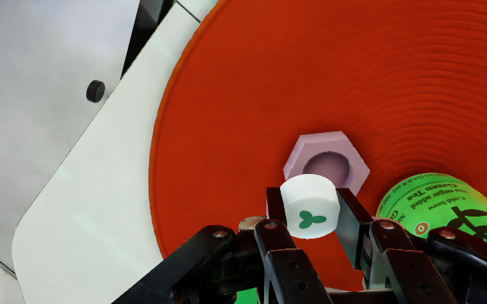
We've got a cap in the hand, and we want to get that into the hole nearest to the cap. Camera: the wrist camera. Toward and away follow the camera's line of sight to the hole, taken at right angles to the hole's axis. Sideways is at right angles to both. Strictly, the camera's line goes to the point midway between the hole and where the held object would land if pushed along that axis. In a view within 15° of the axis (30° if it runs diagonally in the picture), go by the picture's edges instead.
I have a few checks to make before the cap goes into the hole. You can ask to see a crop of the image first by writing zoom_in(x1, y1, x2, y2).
zoom_in(230, 100, 420, 290)
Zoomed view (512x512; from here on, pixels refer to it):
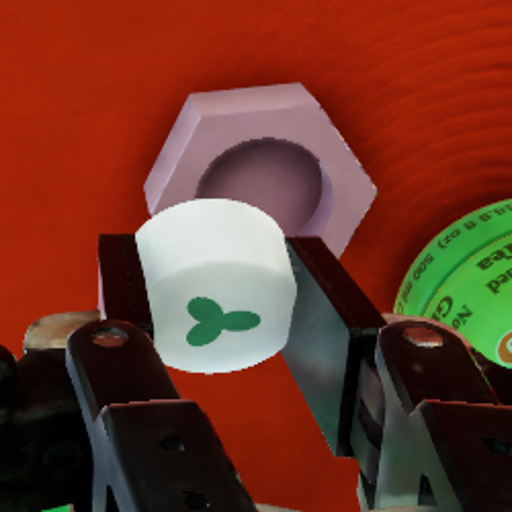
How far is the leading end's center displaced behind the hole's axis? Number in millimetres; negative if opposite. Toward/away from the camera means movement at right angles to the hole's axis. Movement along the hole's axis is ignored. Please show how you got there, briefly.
Leading end at (205, 256), hole at (263, 203)
Gap along the axis ≈ 39.5 mm
Pushed straight in, it lands at (181, 183)
Its miss has a component of 50.1 px toward the viewer
Scale that way ≈ 3.99 px/mm
Offset = 50.1 / 3.99 = 12.6 mm
=> -12.6
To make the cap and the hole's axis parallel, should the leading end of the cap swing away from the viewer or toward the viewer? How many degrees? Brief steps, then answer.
Leading end at (205, 256)
10 mm back along its center line: (212, 295)
If it were straight, that would be at (213, 280)
The difference has a component of 15.1 px away from the viewer
At about 4.98 px/mm, that's 15.1 / 4.98 = 3.0 mm
Its rear end leans asin(3.0 / 10) = 17° that way, so its leading end points toward the viewer
=> 17 degrees away
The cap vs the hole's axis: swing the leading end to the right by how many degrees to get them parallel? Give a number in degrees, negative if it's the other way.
-7
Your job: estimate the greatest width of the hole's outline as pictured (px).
140
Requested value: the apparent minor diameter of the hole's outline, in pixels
126
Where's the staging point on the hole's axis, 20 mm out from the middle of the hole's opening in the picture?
(282, 238)
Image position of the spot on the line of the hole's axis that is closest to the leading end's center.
(305, 280)
